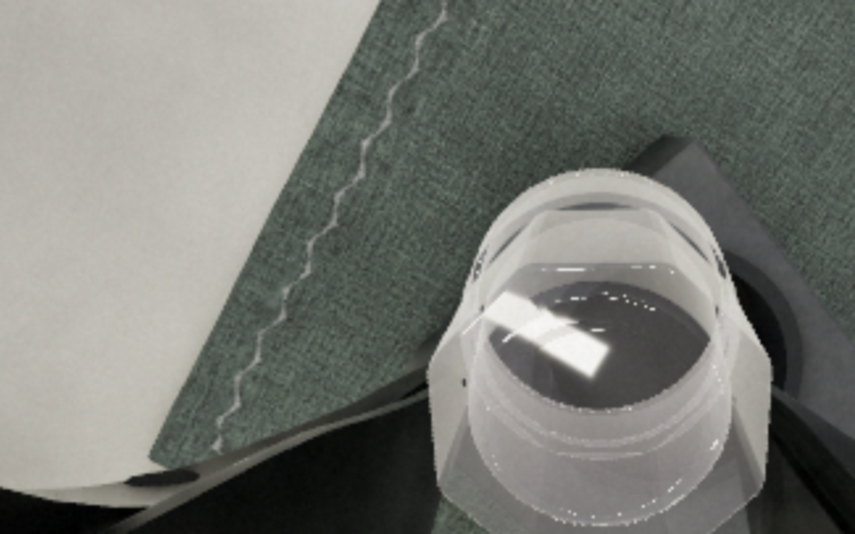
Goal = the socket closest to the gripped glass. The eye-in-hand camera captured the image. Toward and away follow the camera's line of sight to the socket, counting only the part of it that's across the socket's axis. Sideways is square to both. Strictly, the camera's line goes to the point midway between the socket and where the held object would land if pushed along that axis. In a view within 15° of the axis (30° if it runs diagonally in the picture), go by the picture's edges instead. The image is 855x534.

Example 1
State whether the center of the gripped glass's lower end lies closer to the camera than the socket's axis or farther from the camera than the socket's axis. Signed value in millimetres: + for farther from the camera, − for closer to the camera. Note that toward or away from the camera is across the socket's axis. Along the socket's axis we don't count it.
-38.2
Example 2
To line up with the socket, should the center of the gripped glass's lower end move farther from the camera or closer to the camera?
Farther
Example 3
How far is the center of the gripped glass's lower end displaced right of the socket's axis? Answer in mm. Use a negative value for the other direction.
-11.0
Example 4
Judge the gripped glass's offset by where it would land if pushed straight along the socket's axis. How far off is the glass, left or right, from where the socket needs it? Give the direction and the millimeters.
11.0 mm left
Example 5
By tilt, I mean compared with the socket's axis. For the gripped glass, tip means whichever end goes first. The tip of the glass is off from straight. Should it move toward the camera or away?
toward
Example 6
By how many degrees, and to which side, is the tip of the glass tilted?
5° to the right
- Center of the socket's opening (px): [669, 376]
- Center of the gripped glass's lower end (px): [599, 298]
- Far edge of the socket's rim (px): [711, 471]
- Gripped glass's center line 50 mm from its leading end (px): [599, 352]
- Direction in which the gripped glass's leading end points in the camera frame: [0.02, -0.26, 0.97]
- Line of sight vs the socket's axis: 26°
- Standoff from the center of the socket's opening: 4.9 mm
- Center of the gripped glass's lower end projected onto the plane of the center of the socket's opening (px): [597, 294]
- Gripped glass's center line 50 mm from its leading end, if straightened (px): [618, 354]
